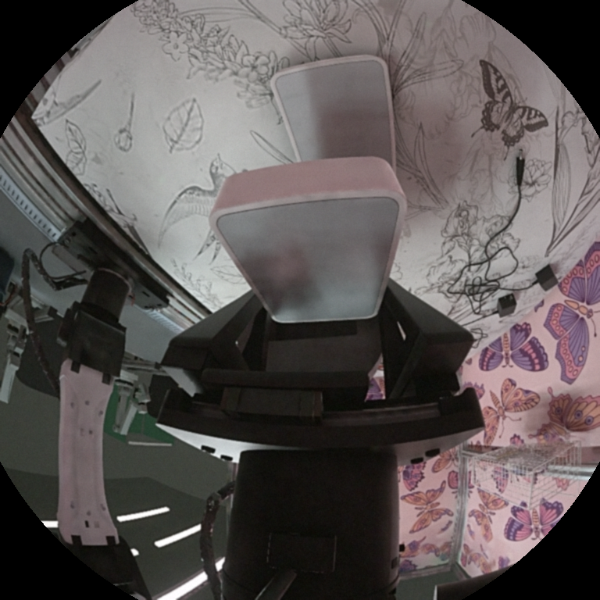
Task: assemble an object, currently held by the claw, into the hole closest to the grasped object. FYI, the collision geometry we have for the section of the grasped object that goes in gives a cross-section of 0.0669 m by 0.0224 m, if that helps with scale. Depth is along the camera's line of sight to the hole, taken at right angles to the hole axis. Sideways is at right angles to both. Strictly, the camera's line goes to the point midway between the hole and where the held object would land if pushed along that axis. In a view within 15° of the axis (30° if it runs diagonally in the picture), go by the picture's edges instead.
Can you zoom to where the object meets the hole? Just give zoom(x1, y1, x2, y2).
zoom(220, 150, 460, 390)
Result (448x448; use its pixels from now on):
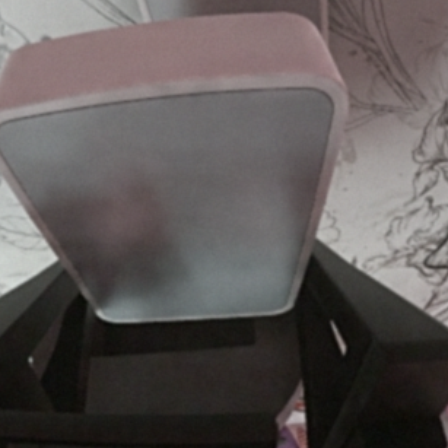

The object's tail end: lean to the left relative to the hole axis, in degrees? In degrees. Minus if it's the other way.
-4

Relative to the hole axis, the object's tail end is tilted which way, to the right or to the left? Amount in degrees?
Right, 4°

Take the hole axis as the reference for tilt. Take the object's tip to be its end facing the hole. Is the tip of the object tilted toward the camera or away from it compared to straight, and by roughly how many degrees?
Away from the camera, 5°

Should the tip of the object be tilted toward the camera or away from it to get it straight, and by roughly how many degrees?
Toward the camera, 5°
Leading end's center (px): (195, 291)
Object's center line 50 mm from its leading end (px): (181, 210)
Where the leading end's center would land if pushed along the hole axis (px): (203, 311)
